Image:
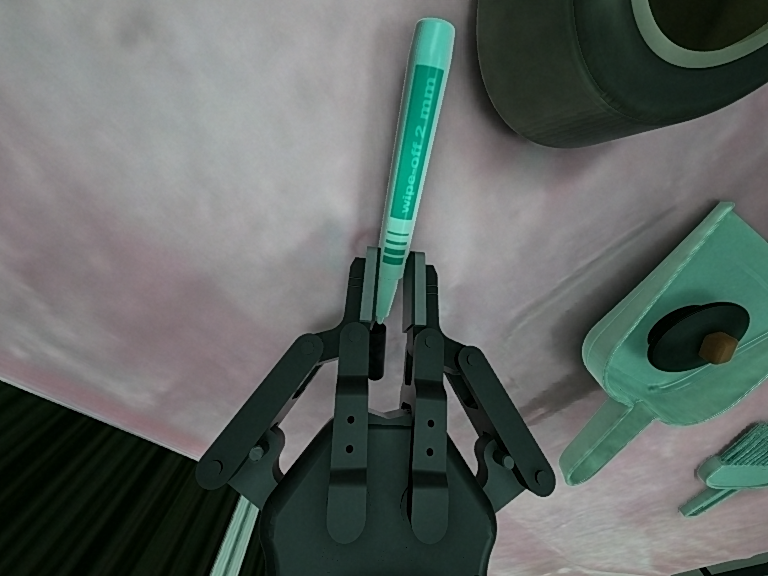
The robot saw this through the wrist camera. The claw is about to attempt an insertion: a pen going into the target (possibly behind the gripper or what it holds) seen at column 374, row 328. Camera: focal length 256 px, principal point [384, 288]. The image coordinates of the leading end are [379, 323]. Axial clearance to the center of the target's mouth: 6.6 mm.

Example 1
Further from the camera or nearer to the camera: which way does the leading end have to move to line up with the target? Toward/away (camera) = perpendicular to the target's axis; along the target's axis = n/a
further

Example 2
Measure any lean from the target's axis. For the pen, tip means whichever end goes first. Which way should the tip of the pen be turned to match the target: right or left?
Right

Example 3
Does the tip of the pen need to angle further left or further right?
Further right

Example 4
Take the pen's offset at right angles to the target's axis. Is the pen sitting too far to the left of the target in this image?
No

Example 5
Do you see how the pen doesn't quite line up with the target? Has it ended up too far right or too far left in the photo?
It's ended up too far right.

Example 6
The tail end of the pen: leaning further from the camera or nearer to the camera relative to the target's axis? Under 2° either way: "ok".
nearer

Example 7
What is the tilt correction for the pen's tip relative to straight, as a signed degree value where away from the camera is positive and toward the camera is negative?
-3°
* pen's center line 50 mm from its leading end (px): [393, 251]
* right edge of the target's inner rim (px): [383, 328]
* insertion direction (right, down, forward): [0.00, 0.88, 0.48]
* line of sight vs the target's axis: 52°
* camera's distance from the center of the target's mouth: 17.2 cm
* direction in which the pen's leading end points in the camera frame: [-0.16, 0.85, 0.51]
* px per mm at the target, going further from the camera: 0.9
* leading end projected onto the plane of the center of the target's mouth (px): [379, 331]
